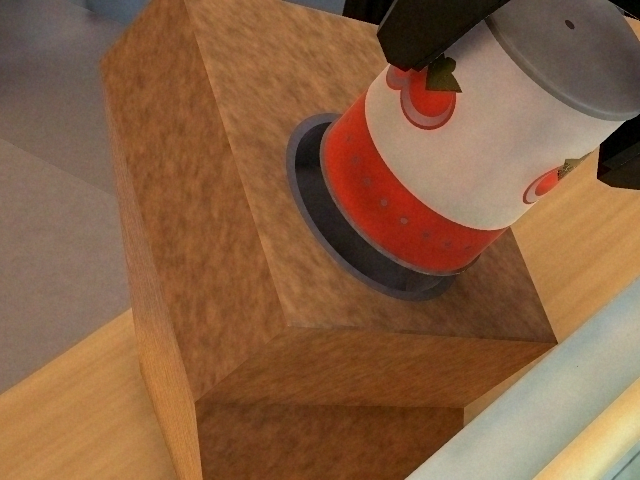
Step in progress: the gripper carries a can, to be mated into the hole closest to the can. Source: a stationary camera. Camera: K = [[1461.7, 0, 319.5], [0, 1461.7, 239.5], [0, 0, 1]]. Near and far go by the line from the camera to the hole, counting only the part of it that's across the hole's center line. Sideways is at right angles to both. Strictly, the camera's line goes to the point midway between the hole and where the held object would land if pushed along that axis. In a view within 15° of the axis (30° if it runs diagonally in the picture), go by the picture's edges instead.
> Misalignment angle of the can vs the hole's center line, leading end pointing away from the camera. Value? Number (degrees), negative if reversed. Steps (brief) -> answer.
If it were straight, the can would be seen about 56° from end-on
It's seen about 54° from end-on
Its rear end leans 56 - 54 = 2° towards the camera, so its leading end points away from the camera
Answer: 2
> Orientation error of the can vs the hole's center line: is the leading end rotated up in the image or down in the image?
down
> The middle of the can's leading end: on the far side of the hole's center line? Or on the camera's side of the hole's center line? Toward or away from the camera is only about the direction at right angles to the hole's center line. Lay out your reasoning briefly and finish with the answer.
Leading end at (403, 192), hole at (375, 204)
Gap along the axis ≈ 9.9 mm
Pushed straight in, it lands at (376, 215)
Its miss has a component of 6.0 px towards the camera
Scale that way ≈ 2.44 px/mm
Offset = 6.0 / 2.44 = 2.5 mm
Answer: camera's side
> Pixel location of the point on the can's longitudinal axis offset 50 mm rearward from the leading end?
(540, 54)
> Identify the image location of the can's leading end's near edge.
(356, 232)
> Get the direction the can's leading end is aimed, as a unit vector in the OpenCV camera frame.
[-0.54, 0.56, 0.63]
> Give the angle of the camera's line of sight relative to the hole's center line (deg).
55°
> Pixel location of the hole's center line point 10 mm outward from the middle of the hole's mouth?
(402, 181)
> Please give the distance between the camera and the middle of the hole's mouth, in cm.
34.5 cm
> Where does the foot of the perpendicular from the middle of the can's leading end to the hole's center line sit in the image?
(402, 182)
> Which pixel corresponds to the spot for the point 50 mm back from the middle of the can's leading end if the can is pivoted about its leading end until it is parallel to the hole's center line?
(555, 64)
